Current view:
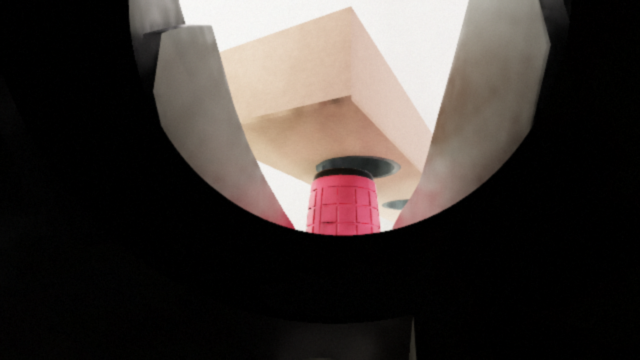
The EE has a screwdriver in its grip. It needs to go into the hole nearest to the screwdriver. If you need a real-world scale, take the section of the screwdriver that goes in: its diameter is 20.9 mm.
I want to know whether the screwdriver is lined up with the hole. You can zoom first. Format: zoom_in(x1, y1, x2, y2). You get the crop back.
zoom_in(220, 60, 420, 260)
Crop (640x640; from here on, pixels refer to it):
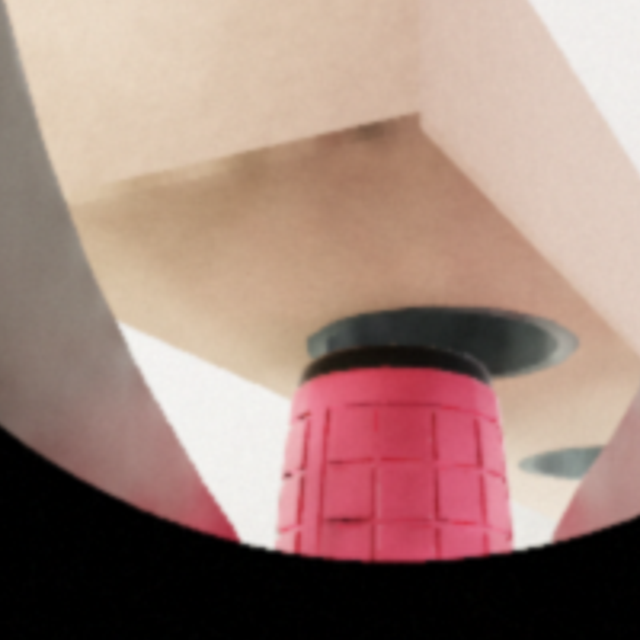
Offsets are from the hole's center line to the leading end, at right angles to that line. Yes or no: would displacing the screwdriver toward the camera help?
No
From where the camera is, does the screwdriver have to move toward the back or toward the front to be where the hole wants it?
back
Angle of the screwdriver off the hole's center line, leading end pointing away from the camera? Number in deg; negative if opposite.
1
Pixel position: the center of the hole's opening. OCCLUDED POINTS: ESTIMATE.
(440, 349)
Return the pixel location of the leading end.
(394, 360)
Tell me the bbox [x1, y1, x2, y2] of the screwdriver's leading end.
[302, 331, 486, 386]
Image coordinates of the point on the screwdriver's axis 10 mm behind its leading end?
(394, 464)
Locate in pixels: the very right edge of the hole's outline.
(558, 348)
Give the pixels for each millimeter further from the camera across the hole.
3.0
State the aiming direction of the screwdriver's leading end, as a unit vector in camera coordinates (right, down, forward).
[0.02, -0.96, 0.28]
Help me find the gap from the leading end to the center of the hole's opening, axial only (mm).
2 mm
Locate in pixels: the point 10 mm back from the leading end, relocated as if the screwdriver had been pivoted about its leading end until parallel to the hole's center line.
(394, 465)
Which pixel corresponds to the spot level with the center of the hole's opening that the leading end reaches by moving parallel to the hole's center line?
(394, 339)
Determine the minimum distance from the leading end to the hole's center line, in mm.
5 mm
